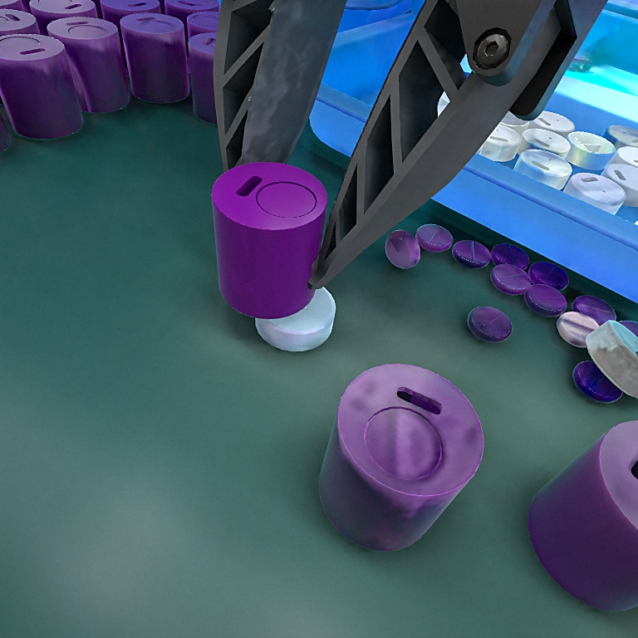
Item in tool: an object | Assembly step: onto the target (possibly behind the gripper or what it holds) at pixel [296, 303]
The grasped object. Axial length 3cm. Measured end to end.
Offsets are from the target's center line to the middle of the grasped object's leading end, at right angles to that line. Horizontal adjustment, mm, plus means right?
8 mm
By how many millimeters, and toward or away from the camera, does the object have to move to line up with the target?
4 mm toward the camera.
